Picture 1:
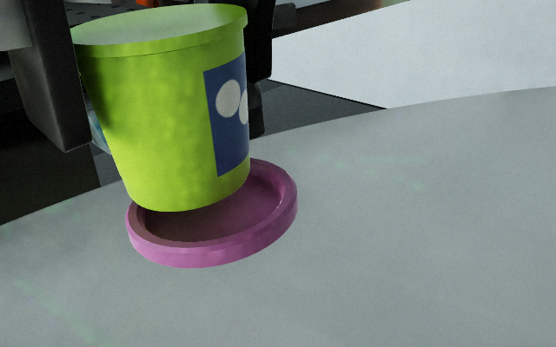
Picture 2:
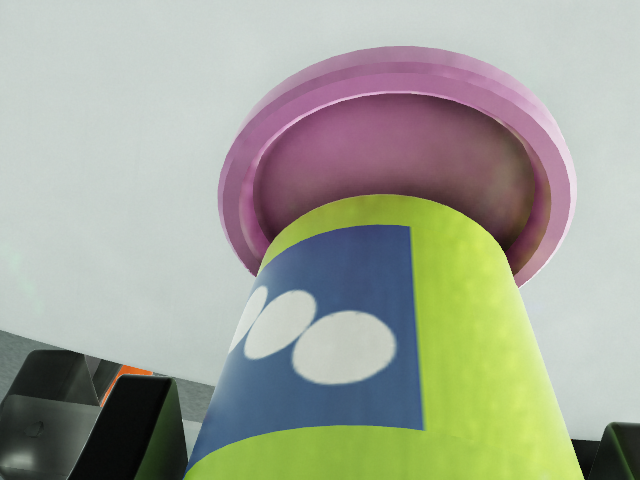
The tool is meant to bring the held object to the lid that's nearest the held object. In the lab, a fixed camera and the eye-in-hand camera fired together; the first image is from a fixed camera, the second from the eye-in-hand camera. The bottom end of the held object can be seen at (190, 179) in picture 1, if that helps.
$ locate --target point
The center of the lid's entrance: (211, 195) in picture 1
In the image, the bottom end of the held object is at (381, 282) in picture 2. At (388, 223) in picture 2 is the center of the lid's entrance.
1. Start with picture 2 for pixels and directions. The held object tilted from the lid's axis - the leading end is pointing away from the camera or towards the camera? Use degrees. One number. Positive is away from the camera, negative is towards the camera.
0
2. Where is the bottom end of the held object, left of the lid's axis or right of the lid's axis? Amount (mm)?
1 mm left
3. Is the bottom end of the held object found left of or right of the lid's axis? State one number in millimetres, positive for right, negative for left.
-1
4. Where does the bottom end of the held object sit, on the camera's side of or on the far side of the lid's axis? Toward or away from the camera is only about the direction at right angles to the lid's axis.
far side
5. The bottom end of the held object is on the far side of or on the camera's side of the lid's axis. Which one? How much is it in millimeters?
10 mm to the far side
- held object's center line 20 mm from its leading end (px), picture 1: (178, 116)
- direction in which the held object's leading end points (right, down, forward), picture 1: [0.09, 0.88, 0.47]
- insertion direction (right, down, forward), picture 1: [0.09, 0.88, 0.47]
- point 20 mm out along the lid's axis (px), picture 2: (383, 333)
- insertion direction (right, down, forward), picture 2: [0.12, -0.67, 0.73]
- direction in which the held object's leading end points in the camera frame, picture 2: [0.12, -0.67, 0.73]
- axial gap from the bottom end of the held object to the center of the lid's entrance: 2 mm
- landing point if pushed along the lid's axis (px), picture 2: (382, 274)
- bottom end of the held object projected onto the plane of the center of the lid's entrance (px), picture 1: (191, 184)
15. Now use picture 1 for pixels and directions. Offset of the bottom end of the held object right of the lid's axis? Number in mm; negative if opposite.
-5
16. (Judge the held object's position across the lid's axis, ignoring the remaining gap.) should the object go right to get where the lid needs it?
yes
